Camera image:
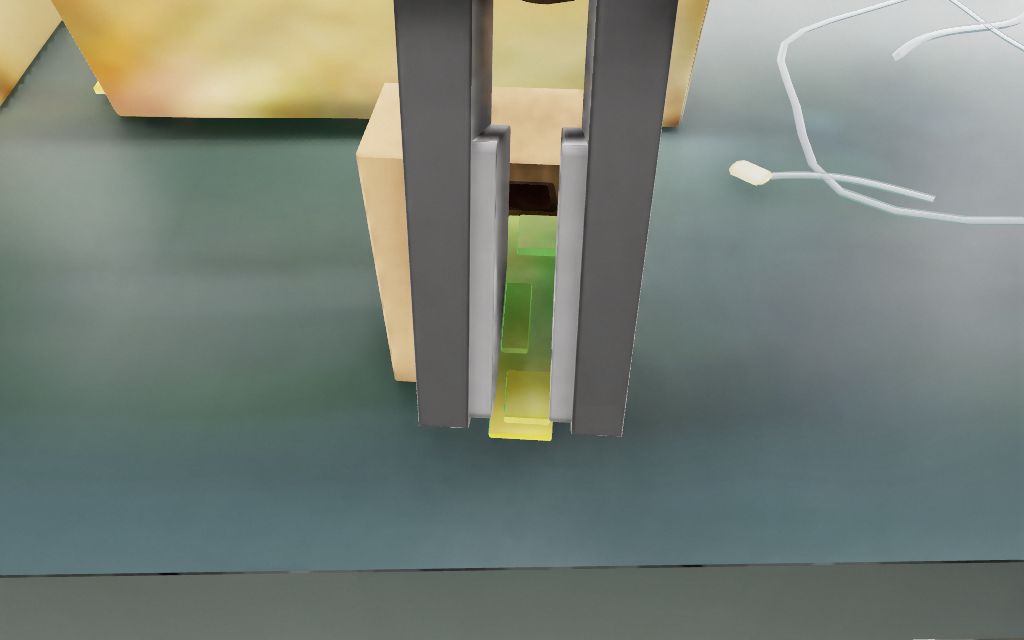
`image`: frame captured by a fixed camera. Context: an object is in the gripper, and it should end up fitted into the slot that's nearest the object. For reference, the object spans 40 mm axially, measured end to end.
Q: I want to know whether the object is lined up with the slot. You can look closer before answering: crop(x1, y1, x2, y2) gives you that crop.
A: crop(400, 120, 660, 380)
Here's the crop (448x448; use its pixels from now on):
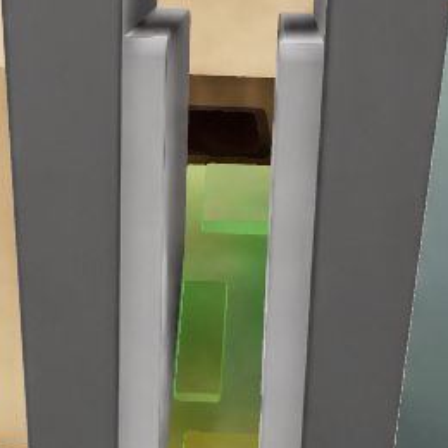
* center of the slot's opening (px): [207, 131]
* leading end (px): [231, 164]
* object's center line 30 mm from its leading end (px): [213, 433]
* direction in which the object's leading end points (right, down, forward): [0.07, -0.83, 0.55]
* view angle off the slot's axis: 36 deg
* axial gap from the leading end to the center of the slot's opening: 1.5 mm
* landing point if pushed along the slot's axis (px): [232, 154]
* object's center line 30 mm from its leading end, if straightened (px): [211, 390]
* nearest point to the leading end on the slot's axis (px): [206, 140]
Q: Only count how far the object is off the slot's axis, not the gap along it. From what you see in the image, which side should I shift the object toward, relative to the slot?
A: The left
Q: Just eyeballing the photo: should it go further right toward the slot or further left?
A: It should go further left.
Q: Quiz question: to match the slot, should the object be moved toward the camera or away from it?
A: Toward it
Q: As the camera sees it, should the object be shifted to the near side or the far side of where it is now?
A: the near side
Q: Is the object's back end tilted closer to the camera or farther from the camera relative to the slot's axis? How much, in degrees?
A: farther, 12 deg
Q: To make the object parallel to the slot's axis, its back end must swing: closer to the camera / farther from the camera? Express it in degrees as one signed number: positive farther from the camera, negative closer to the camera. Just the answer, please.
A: -12
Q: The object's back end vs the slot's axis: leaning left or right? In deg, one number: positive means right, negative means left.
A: 1
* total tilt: 12 deg
